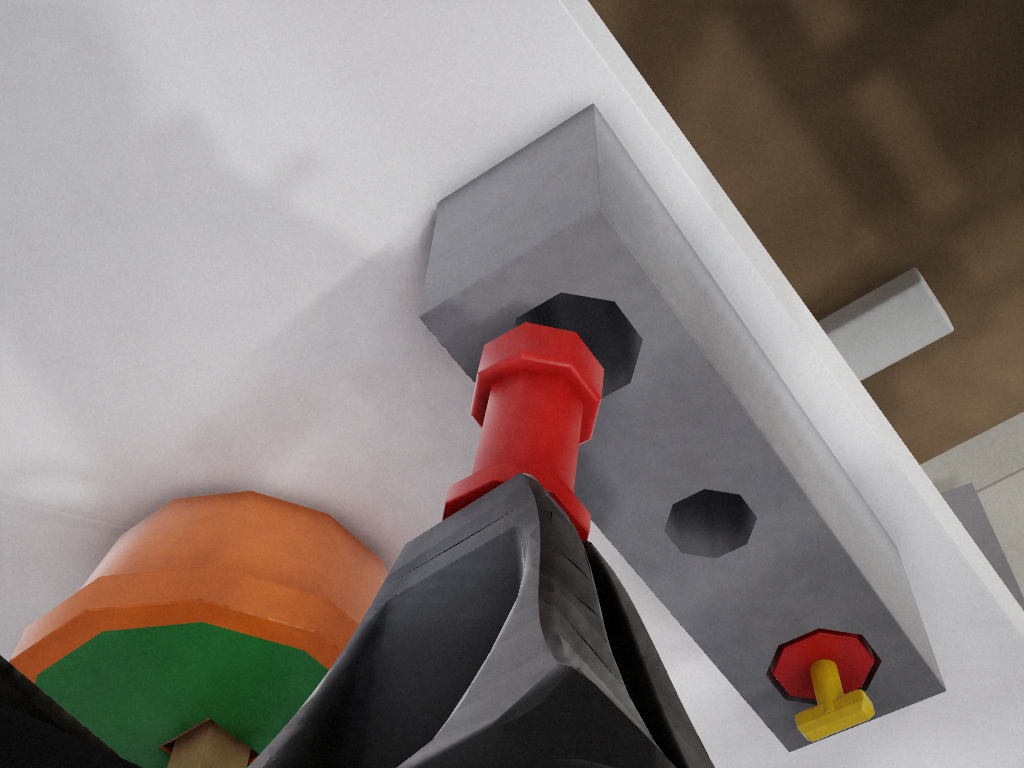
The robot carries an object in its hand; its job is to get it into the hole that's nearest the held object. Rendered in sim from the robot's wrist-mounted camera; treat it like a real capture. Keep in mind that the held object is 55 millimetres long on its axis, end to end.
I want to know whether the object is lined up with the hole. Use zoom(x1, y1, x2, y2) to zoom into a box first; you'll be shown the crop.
zoom(370, 170, 740, 540)
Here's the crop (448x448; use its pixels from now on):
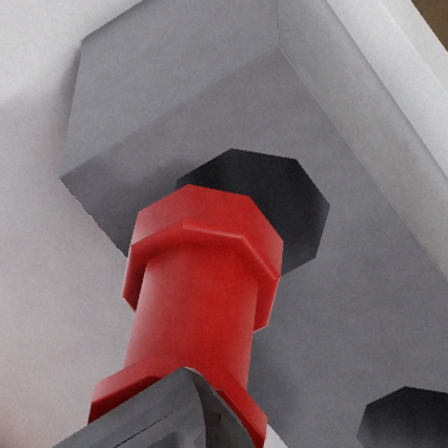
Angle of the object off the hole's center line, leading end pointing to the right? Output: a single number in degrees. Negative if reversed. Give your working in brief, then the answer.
Leading end at (206, 247)
20 mm back along its center line: (190, 338)
If it were straight, that would be at (204, 341)
The difference has a component of 13.7 px to the left
At about 8.39 px/mm, that's 13.7 / 8.39 = 1.6 mm
Its rear end leans asin(1.6 / 20) = 5° that way, so its leading end points to the right
Answer: +5
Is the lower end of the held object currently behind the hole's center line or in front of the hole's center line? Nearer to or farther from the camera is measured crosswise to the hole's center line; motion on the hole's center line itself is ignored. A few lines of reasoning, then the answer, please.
Leading end at (206, 247), hole at (247, 219)
Gap along the axis ≈ 12.5 mm
Pushed straight in, it lands at (207, 196)
Its miss has a component of 22.9 px toward the viewer
Scale that way ≈ 6.11 px/mm
Offset = 22.9 / 6.11 = 3.7 mm
Answer: in front
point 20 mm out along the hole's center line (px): (249, 304)
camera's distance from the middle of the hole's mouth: 20.2 cm
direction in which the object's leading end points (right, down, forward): [0.11, -0.55, 0.83]
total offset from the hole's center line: 6.7 mm
